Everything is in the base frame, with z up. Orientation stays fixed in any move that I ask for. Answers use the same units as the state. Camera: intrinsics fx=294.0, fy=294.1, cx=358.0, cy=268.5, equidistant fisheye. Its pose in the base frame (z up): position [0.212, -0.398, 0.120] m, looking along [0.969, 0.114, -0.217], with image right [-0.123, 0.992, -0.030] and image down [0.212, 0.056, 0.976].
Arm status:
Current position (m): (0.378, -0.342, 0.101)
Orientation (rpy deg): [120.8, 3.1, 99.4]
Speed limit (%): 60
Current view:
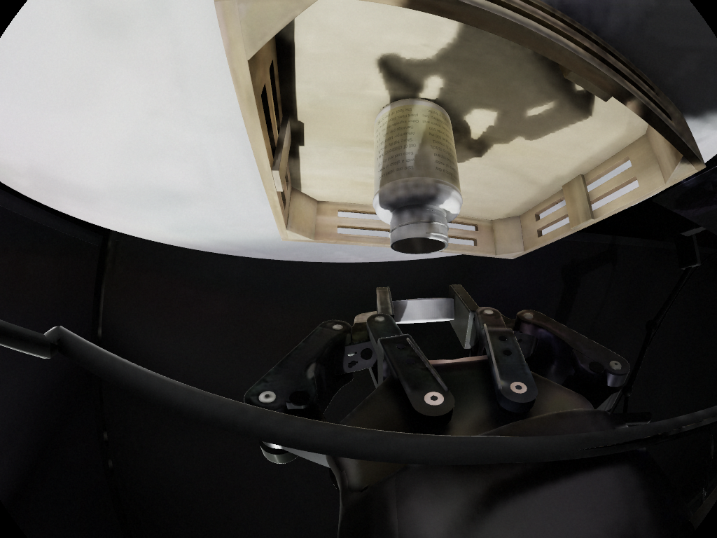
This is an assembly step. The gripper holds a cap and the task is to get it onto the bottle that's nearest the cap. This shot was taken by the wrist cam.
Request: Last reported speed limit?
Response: 60%
